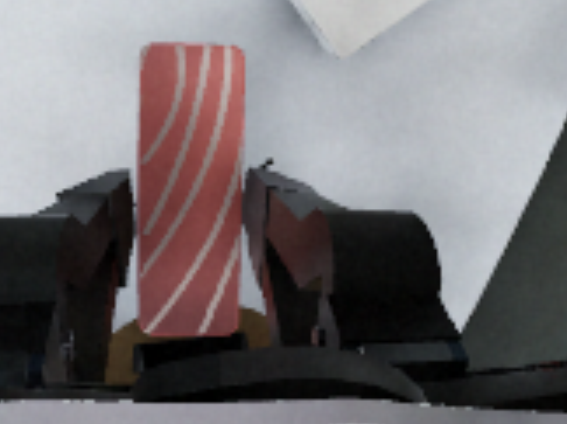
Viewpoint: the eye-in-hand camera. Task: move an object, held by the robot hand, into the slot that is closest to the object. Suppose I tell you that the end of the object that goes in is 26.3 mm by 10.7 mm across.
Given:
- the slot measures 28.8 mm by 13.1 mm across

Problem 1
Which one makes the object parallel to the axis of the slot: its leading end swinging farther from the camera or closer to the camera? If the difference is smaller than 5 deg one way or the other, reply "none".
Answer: Farther
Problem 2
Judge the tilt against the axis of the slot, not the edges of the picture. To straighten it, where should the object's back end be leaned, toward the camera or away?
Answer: It should be leaned toward the camera.
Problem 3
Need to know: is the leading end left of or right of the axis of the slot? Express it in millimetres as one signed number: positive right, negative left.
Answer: 0.4
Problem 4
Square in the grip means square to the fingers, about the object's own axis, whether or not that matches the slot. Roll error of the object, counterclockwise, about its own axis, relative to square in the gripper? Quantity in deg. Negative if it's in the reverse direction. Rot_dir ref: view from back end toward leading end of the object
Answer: 1.1
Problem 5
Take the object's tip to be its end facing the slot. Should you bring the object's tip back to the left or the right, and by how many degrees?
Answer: The right, 8.7°
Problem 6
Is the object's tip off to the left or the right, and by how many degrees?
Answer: The left, 8.7°
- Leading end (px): (188, 329)
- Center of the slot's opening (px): (190, 352)
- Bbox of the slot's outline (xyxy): [137, 333, 244, 371]
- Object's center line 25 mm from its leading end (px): (188, 238)
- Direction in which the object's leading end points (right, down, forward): [-0.03, 0.99, 0.10]
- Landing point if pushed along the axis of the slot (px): (191, 353)
